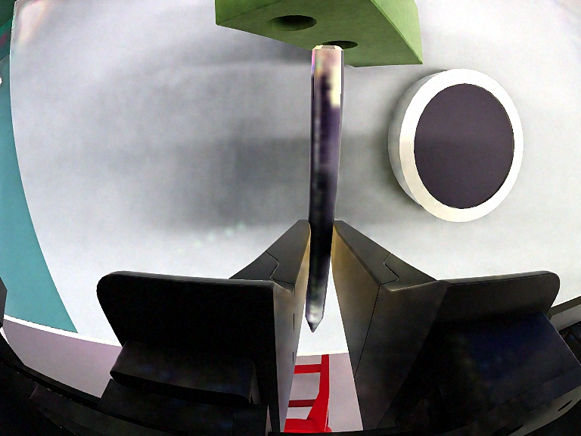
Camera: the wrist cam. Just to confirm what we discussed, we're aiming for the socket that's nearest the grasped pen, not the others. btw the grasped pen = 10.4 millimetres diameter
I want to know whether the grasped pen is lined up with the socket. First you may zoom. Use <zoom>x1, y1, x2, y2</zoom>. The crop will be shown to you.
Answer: <zoom>230, 0, 440, 210</zoom>
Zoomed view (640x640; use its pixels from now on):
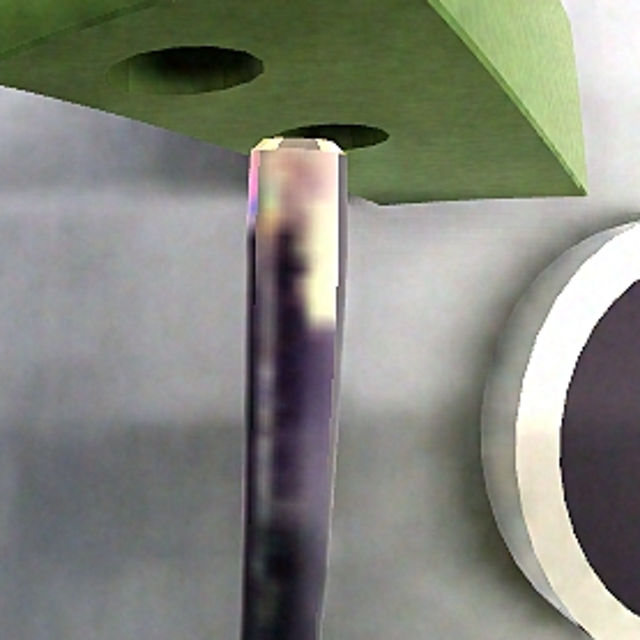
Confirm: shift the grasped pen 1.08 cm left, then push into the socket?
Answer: Not yet. Tilt the grasped pen's rear end 5° right and 8° closer to the camera, pivoting on its leading end. Then make that move, and push it straight in.
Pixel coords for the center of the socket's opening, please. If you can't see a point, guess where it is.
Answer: (183, 72)
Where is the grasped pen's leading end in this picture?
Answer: (298, 141)
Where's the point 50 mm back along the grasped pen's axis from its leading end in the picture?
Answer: (281, 600)
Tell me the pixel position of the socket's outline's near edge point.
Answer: (176, 46)
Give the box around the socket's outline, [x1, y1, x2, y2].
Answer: [104, 46, 263, 95]
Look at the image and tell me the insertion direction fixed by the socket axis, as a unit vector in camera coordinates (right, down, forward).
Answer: [-0.07, -0.94, -0.34]
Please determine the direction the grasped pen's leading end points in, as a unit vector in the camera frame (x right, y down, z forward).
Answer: [0.00, -0.88, -0.47]
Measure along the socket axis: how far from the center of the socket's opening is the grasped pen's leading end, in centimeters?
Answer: 0.84 cm
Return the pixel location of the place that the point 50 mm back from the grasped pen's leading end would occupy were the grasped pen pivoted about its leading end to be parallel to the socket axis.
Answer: (322, 622)
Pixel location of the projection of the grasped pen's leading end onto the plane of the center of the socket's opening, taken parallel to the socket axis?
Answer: (292, 65)
